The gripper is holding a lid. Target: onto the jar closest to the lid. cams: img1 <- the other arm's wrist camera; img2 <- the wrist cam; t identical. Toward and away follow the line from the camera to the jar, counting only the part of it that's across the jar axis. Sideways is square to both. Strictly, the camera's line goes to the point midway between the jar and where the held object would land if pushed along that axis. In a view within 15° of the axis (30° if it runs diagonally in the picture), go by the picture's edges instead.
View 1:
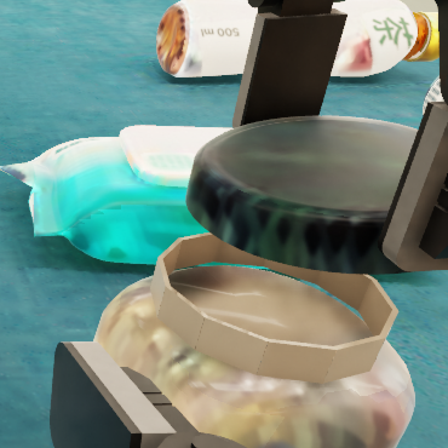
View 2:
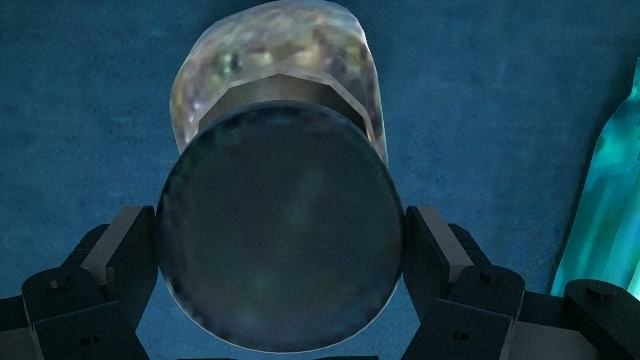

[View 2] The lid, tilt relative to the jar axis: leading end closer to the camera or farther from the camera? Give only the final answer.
Farther
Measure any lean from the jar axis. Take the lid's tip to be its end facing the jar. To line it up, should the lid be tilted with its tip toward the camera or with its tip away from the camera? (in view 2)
Tilt it 5° with its tip toward the camera.
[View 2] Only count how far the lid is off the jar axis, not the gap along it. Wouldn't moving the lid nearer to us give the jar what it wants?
Yes
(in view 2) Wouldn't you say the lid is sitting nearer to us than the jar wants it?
No
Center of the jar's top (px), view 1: (271, 282)
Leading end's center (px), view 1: (321, 208)
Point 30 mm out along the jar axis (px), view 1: (304, 189)
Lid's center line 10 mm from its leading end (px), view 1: (330, 175)
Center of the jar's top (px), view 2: (283, 167)
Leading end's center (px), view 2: (284, 221)
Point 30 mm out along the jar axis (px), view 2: (282, 208)
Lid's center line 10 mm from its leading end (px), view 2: (284, 235)
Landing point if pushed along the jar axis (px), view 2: (284, 187)
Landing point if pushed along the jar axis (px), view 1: (294, 281)
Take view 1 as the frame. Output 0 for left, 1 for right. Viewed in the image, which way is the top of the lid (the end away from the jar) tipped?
0
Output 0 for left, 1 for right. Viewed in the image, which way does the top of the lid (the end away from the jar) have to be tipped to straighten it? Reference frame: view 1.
1
